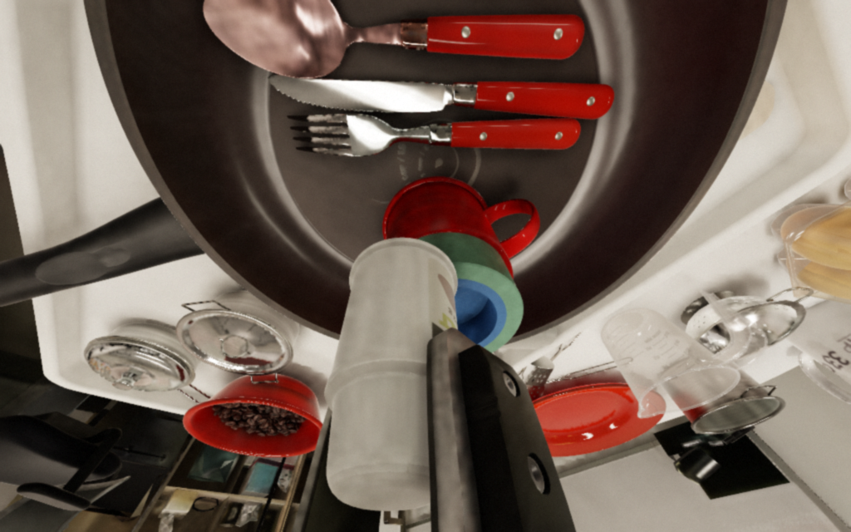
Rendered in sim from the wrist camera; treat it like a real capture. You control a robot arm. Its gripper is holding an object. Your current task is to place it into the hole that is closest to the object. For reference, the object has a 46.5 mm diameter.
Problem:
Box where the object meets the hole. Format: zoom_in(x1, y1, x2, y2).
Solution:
zoom_in(80, 42, 570, 532)
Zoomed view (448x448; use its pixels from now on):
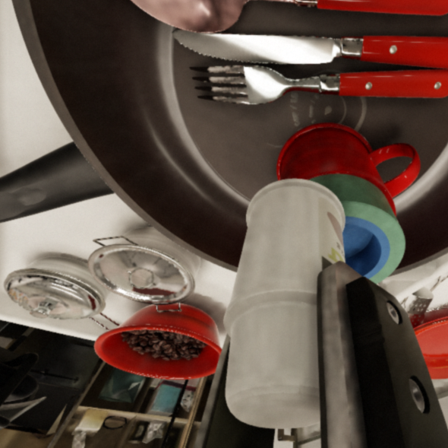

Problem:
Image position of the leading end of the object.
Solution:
[296, 220]

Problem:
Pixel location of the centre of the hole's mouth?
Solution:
[338, 256]

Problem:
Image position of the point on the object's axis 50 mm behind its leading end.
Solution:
[289, 324]

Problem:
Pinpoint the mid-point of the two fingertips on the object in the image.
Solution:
[299, 304]

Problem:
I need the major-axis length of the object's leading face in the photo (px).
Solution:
97 px

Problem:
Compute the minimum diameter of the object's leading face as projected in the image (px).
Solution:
75 px

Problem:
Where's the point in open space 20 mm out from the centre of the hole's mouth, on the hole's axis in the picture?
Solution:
[342, 287]

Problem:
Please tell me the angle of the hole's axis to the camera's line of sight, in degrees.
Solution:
49°

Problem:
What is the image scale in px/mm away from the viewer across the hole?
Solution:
1.2

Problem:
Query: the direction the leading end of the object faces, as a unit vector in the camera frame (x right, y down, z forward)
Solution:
[-0.03, -0.58, 0.81]

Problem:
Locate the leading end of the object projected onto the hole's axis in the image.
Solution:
[338, 258]

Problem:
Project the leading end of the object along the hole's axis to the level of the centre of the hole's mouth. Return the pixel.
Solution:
[296, 218]

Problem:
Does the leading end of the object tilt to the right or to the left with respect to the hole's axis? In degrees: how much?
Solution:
0°

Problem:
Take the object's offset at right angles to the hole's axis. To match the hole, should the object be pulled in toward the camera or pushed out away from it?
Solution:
Pushed out

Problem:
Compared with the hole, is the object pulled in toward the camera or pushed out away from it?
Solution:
Pulled in
